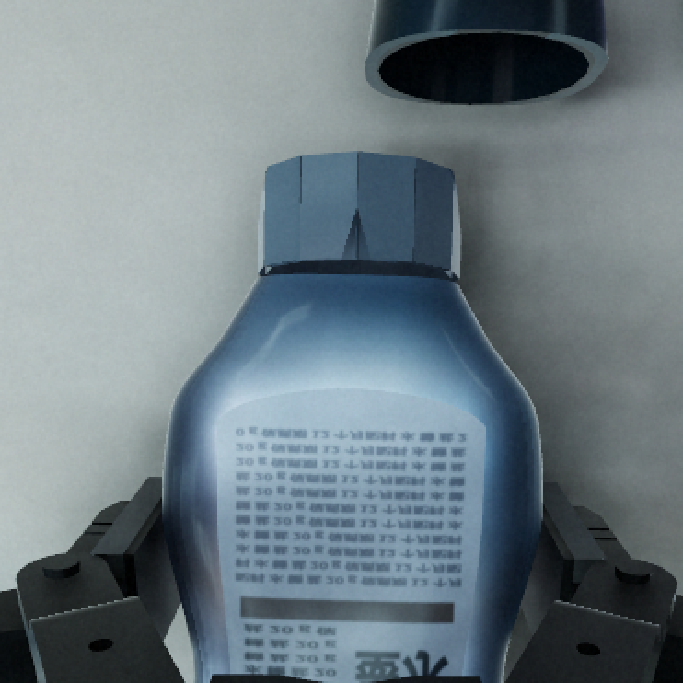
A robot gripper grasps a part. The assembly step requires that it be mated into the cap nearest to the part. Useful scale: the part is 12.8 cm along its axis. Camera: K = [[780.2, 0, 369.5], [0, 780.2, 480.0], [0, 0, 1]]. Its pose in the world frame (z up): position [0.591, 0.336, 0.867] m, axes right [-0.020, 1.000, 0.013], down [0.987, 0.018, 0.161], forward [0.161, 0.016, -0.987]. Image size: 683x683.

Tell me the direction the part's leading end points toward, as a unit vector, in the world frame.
[-1.00, 0.00, -0.07]

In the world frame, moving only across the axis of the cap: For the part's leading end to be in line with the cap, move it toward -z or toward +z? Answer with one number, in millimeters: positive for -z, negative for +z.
-2

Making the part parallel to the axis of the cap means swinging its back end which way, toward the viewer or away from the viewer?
Away

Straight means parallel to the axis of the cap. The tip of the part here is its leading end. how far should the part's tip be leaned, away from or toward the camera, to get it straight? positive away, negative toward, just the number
-5°

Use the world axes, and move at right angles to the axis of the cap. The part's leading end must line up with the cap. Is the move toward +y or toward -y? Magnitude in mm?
+y, 20 mm
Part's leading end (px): (360, 183)
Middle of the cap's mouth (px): (482, 72)
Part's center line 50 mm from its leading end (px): (353, 470)
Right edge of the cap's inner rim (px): (587, 73)
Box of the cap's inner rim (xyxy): [378, 32, 588, 103]
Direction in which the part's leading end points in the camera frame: [0.02, -1.00, -0.09]
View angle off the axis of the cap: 72°
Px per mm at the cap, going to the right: 6.0
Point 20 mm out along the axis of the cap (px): (477, 197)
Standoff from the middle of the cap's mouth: 18 mm
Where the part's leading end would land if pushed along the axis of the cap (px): (362, 73)
